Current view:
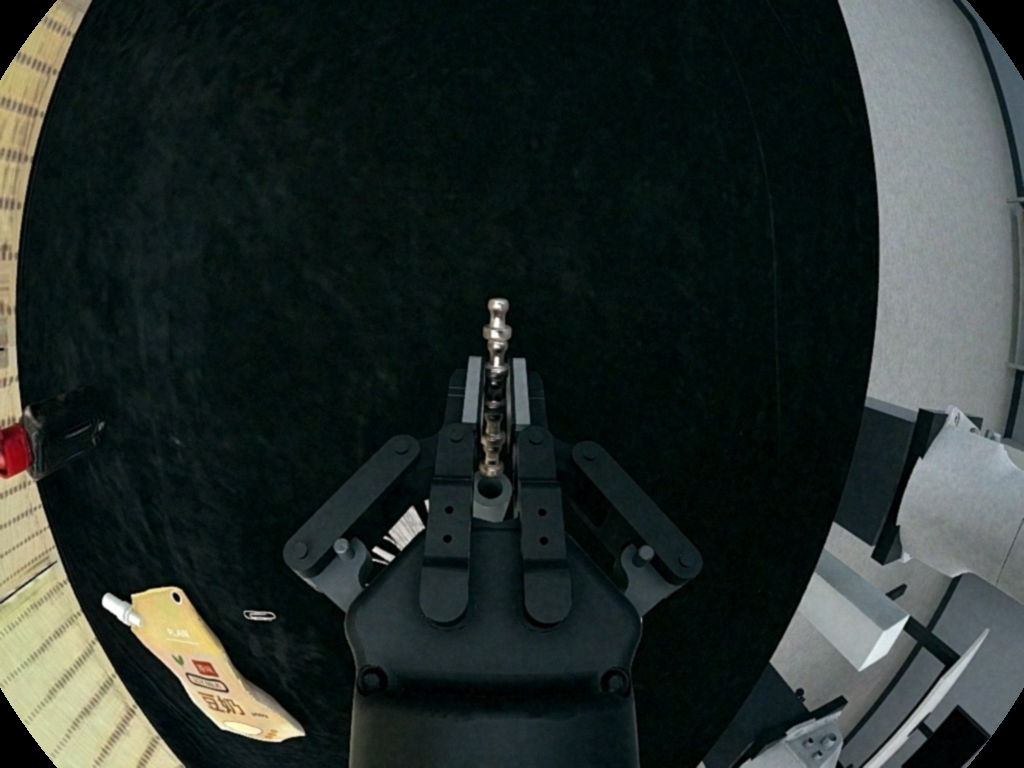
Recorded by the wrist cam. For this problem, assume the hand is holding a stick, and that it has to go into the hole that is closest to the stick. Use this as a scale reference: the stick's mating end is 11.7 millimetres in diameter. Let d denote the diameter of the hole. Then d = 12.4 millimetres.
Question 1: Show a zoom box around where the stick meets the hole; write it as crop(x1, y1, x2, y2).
crop(400, 380, 560, 540)
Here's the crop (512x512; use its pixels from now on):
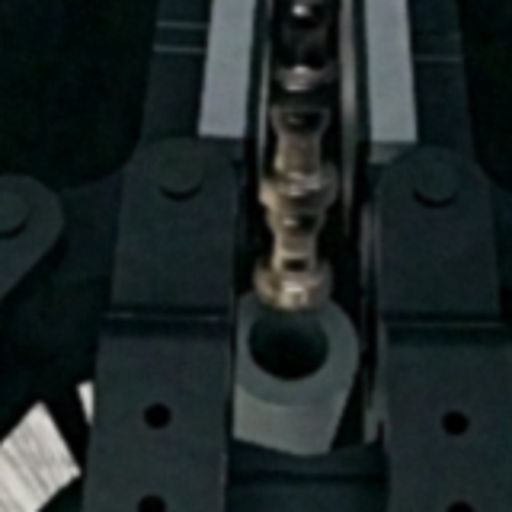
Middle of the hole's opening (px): (288, 344)
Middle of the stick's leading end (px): (293, 292)
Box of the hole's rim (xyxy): [247, 309, 329, 380]
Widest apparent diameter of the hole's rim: 82 px
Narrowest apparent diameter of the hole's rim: 70 px
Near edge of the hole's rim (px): (279, 379)
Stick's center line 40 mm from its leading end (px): (302, 46)
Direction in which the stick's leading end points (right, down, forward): [-0.05, 0.93, 0.37]
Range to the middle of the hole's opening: 19.9 cm

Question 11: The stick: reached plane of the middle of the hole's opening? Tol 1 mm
No
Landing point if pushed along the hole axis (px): (287, 313)
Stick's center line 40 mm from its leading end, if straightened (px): (334, 122)

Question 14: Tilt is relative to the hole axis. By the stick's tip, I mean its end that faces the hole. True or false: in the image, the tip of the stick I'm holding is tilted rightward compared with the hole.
True

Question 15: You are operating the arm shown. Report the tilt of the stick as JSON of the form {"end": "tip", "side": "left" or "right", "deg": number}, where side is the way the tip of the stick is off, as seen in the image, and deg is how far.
{"end": "tip", "side": "right", "deg": 10}

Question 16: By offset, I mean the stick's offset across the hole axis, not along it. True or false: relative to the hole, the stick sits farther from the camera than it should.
True

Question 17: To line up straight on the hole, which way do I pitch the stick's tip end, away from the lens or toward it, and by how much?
Away from the lens, 22°
